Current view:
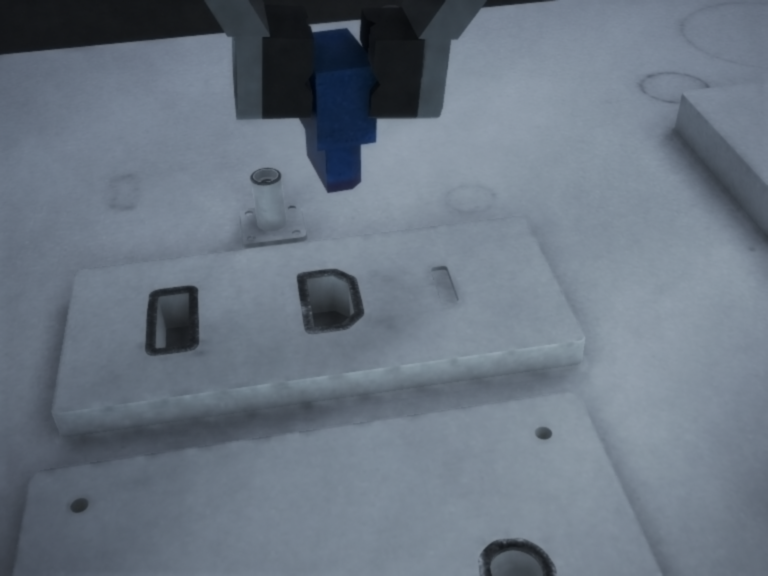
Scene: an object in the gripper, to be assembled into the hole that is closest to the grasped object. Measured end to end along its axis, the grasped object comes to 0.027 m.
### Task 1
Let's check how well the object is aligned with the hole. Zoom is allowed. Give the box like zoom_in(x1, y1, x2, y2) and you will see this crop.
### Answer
zoom_in(100, 0, 550, 450)
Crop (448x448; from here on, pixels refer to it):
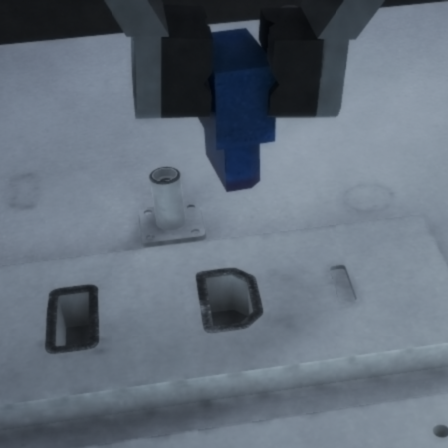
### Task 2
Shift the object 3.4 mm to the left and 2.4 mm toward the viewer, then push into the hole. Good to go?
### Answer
No. Tilt the object's back end 2 degrees toward the viewer, pivoting on its leading end. Then make that move, and push it straight in.
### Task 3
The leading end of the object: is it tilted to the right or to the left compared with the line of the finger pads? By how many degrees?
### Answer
right, 5 degrees
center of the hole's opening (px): [229, 297]
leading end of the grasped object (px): [233, 170]
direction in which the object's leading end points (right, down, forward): [0.01, 0.80, 0.60]
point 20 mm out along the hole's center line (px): [223, 229]
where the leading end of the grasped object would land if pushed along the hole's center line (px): [243, 290]
